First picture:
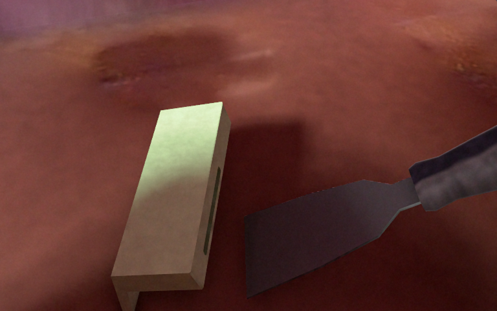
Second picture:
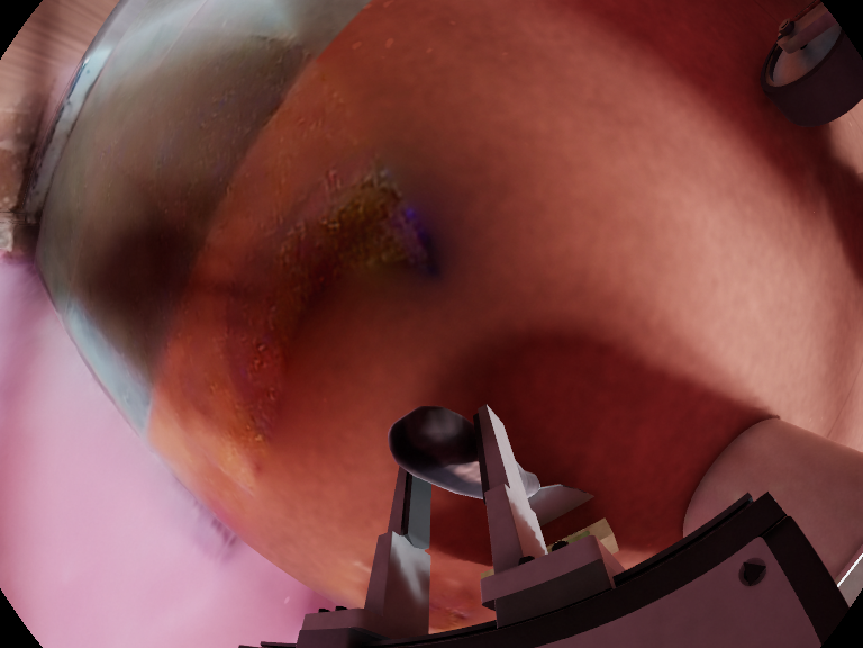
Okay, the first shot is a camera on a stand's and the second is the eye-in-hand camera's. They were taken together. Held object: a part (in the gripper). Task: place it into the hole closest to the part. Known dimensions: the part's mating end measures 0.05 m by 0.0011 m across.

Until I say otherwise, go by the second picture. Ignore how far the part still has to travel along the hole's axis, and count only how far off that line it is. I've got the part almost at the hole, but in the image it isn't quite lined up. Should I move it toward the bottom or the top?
bottom
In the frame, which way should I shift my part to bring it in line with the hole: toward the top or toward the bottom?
bottom
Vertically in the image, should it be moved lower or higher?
Lower
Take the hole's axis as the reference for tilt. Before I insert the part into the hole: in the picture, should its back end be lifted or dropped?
Lifted
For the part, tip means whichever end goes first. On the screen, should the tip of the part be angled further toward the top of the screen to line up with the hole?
No
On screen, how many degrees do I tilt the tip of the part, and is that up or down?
17°, down
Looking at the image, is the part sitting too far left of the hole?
No
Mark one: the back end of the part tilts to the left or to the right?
left
